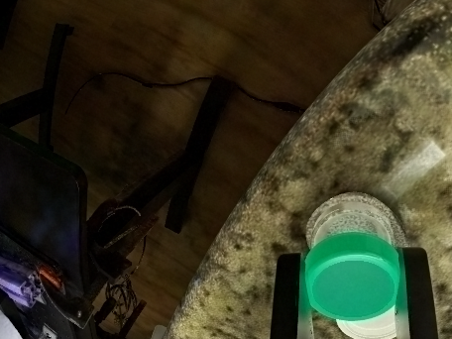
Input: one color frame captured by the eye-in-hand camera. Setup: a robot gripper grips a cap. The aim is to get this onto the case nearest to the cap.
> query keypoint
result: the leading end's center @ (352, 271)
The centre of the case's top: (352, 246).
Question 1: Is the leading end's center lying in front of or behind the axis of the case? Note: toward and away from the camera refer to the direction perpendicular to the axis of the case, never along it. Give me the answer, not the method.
behind
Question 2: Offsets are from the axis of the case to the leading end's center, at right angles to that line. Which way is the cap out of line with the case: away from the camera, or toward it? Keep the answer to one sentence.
It is out of line away from the camera.
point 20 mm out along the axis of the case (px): (352, 288)
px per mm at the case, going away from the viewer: 2.5
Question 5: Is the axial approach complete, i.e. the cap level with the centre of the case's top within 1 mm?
no
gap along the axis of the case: 8 mm
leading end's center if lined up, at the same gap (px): (352, 261)
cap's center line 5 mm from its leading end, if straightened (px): (352, 282)
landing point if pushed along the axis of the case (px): (352, 256)
